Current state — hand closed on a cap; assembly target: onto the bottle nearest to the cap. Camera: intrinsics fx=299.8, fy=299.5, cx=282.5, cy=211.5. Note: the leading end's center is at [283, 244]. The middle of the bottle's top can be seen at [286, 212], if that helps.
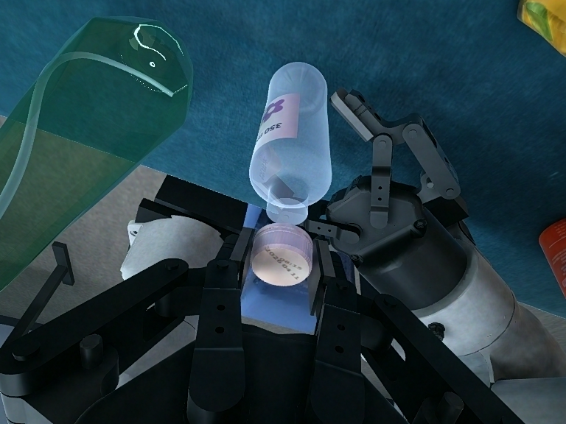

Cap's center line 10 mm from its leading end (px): [281, 258]
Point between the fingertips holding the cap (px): [281, 254]
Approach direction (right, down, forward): [0.09, -0.74, 0.66]
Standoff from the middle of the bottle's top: 22.5 mm
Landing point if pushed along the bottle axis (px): [286, 214]
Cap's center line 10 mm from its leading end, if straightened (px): [281, 260]
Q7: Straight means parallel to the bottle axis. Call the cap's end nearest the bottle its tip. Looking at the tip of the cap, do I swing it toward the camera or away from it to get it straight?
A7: Toward
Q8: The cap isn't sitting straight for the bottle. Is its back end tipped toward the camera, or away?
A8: Toward
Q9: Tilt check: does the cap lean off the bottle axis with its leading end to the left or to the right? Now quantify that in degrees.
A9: 1 degree right
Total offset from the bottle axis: 1.7 mm
